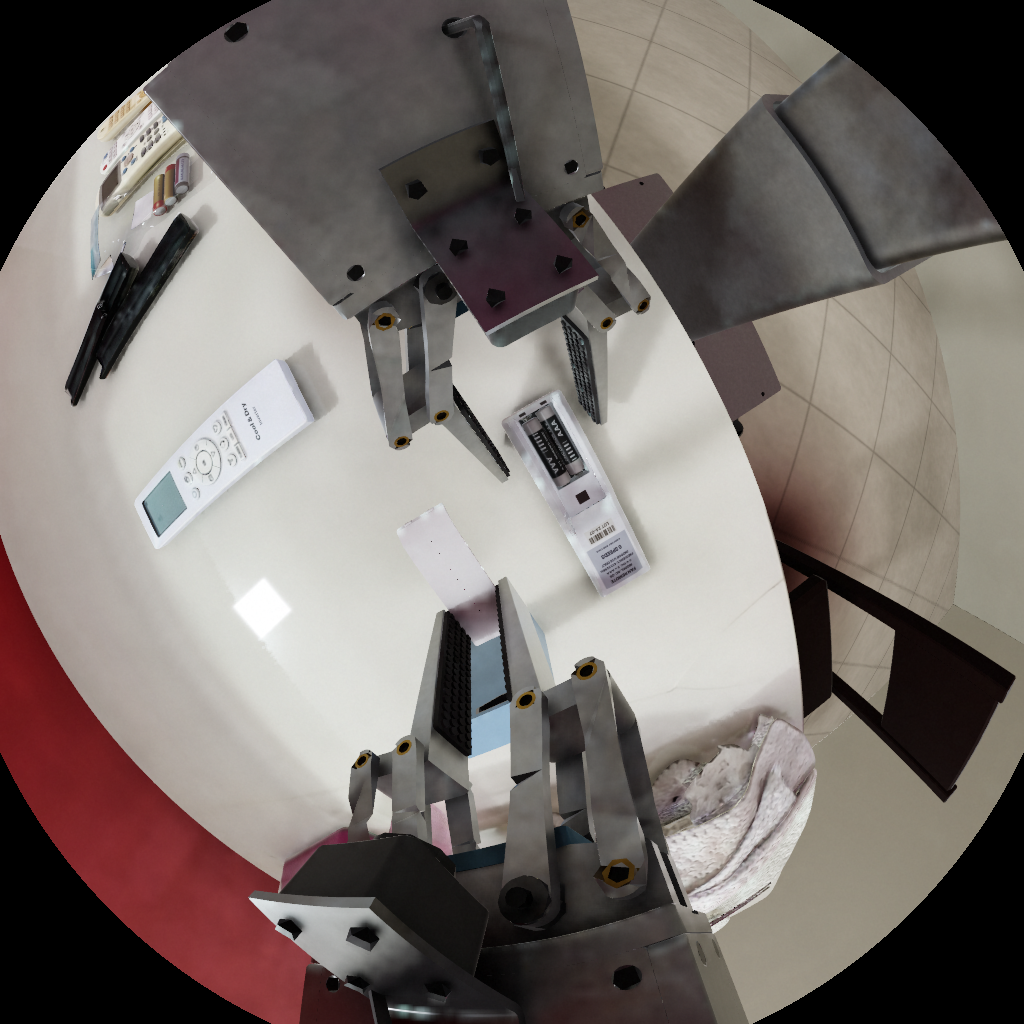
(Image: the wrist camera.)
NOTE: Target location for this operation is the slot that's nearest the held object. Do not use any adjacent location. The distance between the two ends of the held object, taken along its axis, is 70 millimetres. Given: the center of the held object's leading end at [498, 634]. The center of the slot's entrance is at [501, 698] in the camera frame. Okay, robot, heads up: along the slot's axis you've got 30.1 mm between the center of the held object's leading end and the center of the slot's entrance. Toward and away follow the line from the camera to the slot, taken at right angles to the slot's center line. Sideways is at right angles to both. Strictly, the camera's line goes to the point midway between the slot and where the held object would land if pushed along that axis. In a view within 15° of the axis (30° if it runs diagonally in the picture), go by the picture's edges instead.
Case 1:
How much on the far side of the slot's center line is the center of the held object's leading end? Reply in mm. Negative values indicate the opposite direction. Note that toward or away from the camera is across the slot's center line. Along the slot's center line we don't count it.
+3
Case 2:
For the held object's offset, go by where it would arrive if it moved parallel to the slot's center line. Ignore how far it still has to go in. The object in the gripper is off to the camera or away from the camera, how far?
Away from the camera, 3 mm.
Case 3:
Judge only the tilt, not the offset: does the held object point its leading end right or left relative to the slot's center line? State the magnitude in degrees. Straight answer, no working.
1 degree left
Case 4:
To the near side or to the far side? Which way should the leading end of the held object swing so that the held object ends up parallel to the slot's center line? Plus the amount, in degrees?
1 degree to the near side
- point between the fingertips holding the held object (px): [482, 614]
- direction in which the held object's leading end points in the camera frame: [0.50, 0.83, 0.24]
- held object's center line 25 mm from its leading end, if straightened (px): [470, 596]
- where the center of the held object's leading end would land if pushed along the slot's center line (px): [528, 674]
